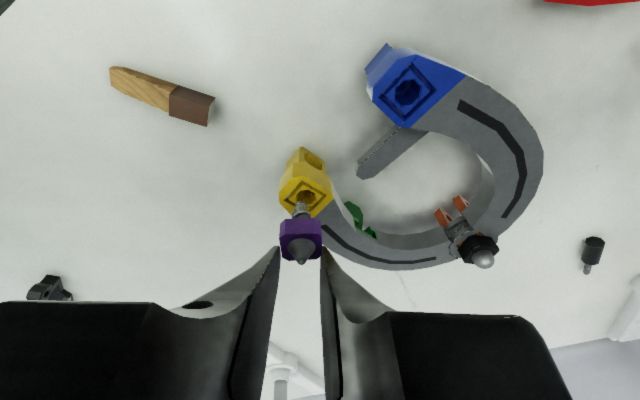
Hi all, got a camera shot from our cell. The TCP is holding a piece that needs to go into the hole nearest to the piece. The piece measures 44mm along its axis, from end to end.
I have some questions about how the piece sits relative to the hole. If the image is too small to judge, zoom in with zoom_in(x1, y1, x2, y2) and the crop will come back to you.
zoom_in(250, 170, 350, 270)
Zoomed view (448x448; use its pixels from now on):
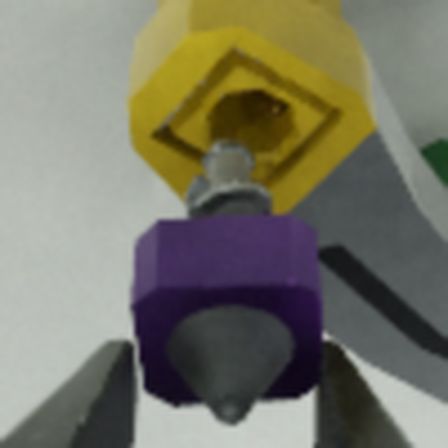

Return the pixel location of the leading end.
[228, 150]

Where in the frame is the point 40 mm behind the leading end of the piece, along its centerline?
[230, 389]

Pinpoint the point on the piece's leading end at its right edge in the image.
[252, 150]

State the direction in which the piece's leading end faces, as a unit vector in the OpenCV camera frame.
[-0.06, -0.65, 0.76]

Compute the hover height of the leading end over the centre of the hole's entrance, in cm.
0.87 cm

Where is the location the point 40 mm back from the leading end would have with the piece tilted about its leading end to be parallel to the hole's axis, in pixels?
[222, 390]

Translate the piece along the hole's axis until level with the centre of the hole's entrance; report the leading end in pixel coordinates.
[229, 109]

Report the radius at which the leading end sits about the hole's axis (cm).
0.42 cm
